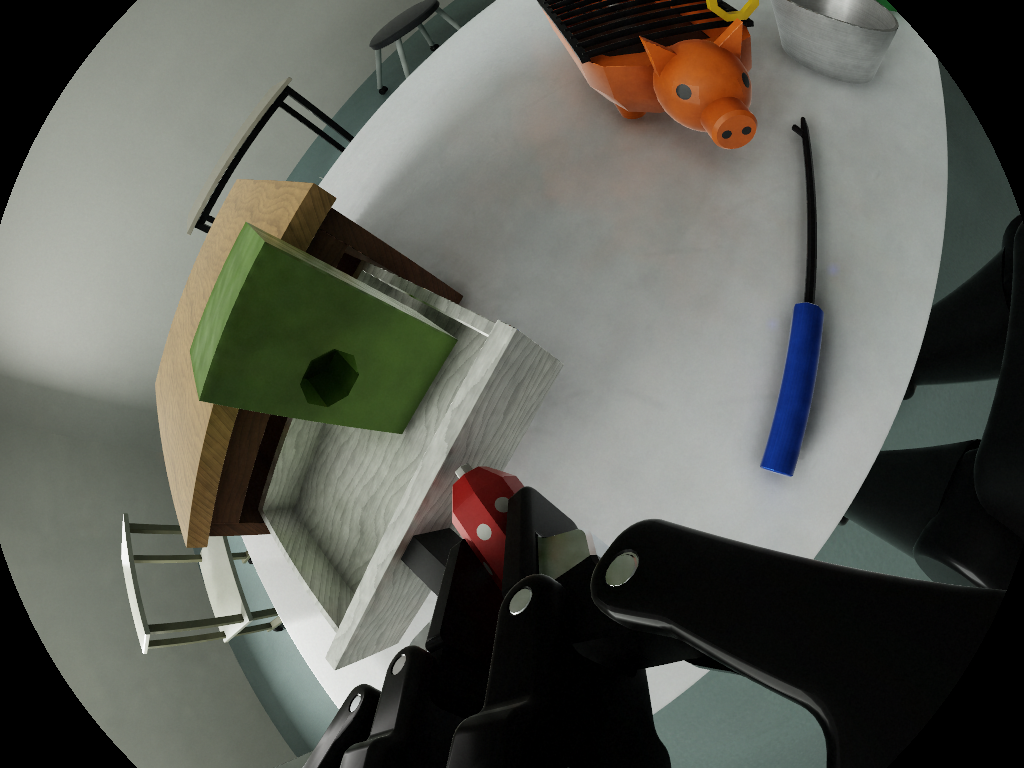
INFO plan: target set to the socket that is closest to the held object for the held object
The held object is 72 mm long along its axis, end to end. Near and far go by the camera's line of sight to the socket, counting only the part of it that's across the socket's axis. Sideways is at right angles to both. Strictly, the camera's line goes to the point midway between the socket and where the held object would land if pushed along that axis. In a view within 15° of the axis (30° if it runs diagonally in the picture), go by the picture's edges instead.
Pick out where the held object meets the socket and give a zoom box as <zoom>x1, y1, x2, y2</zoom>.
<zoom>240, 290, 610, 660</zoom>
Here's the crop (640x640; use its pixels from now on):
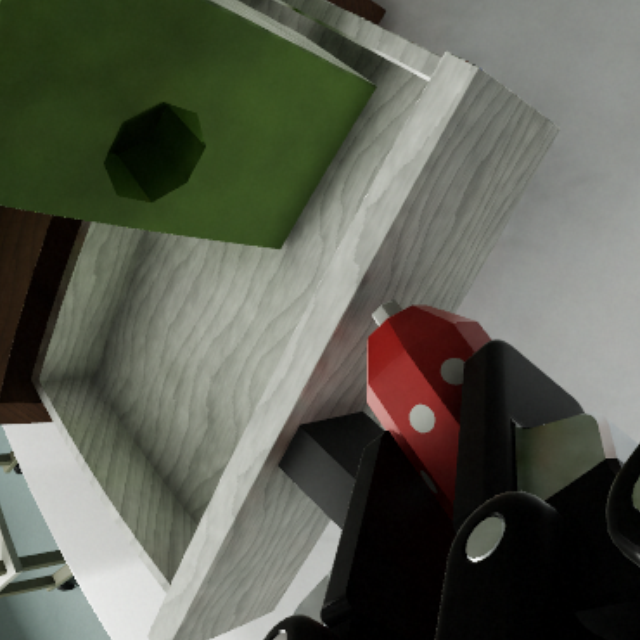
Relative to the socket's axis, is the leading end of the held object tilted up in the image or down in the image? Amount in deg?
Up, 12°
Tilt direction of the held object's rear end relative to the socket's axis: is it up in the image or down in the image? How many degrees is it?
Down, 12°
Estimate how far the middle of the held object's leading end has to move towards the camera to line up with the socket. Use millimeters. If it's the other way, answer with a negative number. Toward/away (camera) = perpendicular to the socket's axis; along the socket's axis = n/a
13.7
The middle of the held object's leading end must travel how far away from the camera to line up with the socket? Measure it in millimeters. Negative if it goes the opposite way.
-13.7
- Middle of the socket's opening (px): [156, 154]
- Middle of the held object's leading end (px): [384, 308]
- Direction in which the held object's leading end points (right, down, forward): [-0.58, -0.68, 0.45]
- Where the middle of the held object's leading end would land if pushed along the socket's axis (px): [225, 153]
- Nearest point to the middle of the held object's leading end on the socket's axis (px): [309, 330]
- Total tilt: 13°
